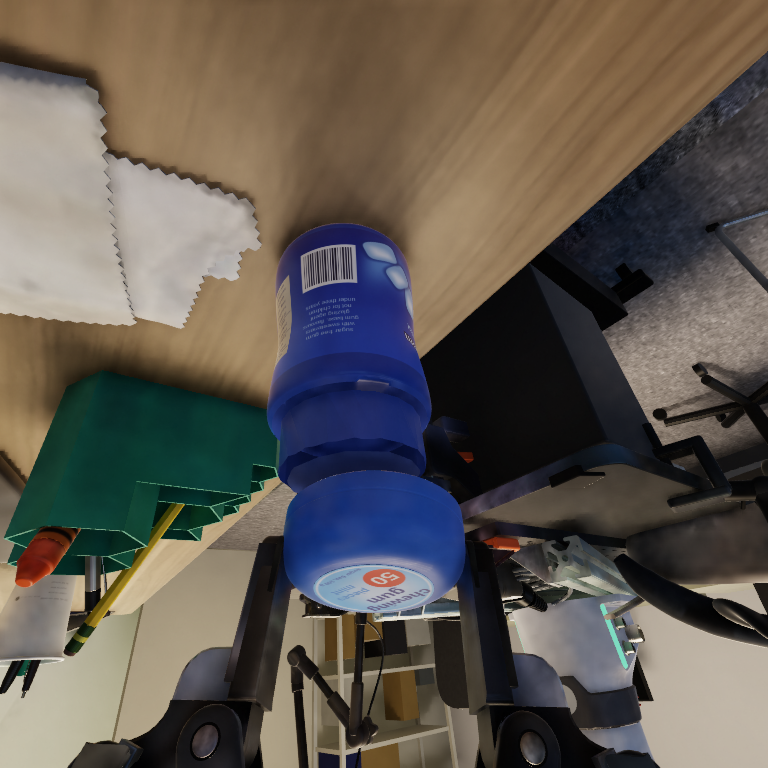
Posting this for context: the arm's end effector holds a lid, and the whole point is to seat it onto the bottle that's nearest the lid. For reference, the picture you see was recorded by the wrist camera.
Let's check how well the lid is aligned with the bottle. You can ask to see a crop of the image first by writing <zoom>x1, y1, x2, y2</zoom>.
<zoom>250, 390, 510, 650</zoom>
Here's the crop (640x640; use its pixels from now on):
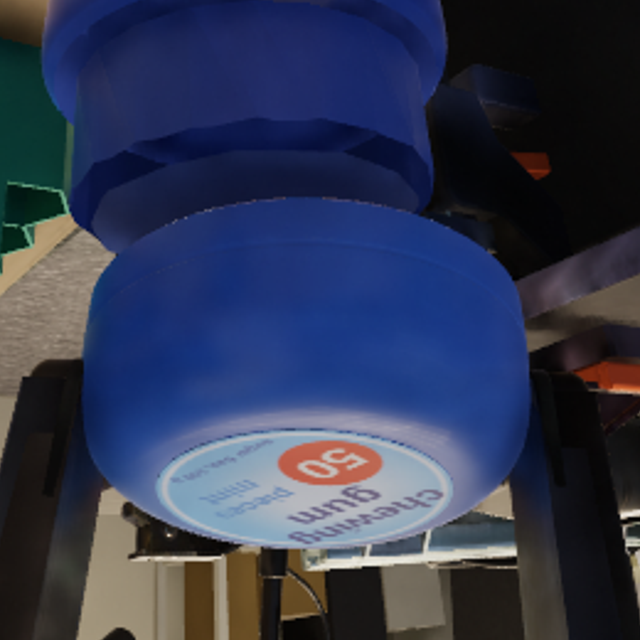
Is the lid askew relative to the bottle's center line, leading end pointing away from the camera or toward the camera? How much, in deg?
away, 12 deg
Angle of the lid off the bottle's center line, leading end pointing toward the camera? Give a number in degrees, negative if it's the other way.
-12
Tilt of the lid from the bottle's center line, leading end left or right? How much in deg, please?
right, 4 deg
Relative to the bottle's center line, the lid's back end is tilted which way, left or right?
left
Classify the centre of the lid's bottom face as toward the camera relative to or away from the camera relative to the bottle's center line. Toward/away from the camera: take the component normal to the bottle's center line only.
away
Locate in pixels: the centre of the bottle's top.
(257, 221)
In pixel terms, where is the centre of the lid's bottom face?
(307, 317)
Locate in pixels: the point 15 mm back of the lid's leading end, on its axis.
(306, 437)
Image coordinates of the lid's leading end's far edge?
(307, 408)
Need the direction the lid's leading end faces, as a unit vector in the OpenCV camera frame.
[-0.01, -0.69, 0.72]
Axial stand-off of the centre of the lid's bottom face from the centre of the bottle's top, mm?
12.1 mm
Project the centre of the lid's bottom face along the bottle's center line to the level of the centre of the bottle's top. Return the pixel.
(300, 226)
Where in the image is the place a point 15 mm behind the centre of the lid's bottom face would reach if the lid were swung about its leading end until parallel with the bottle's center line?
(317, 444)
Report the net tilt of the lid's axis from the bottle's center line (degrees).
12 deg
